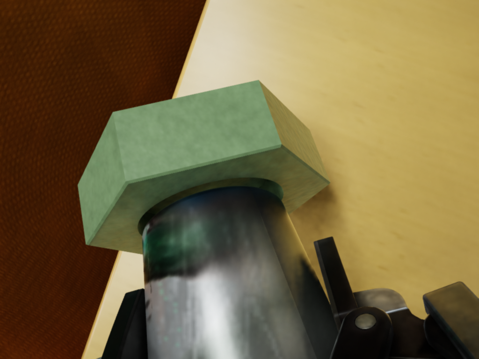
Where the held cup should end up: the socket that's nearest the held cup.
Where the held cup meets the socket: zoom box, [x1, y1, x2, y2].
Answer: [60, 89, 330, 359]
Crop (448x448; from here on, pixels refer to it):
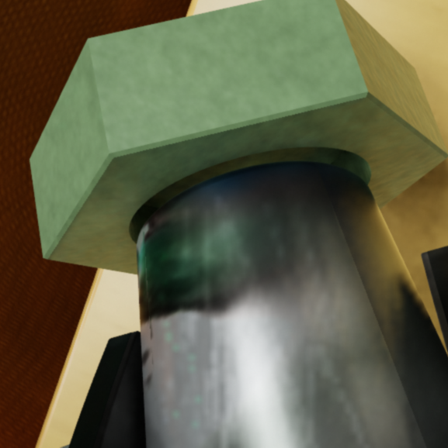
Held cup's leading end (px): [254, 218]
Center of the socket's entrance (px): [253, 207]
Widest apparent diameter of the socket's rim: 250 px
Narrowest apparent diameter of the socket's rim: 90 px
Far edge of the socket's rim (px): [263, 244]
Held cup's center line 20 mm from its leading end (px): [275, 301]
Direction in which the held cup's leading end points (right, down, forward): [-0.25, -0.84, 0.49]
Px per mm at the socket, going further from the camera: 1.6
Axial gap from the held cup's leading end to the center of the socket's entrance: 2.9 mm
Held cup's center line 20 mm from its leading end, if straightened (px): [277, 303]
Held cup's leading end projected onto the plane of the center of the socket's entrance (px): [251, 207]

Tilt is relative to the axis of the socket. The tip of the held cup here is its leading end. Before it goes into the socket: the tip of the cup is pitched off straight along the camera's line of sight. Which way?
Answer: Away from the lens

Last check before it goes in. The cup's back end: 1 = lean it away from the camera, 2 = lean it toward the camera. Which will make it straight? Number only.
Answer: 1

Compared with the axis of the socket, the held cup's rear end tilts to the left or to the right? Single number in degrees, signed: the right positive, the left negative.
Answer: -1
